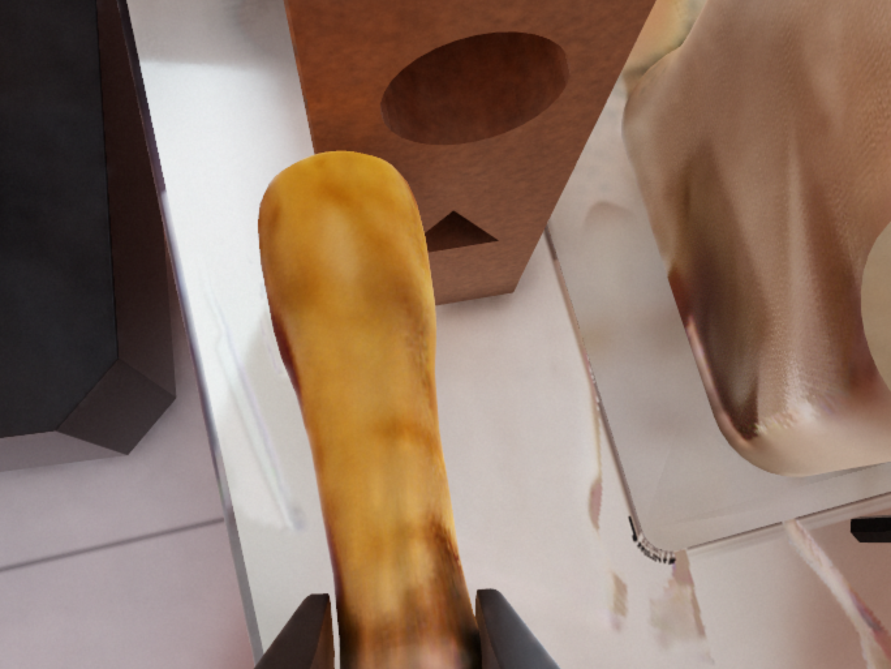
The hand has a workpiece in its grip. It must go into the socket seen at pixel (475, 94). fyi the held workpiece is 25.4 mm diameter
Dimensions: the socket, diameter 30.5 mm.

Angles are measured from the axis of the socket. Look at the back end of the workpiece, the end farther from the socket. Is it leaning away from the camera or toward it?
Toward it
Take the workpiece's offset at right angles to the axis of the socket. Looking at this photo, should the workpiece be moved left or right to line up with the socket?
It should be moved right.
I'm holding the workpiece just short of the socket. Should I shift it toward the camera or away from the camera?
I should shift it toward the camera.
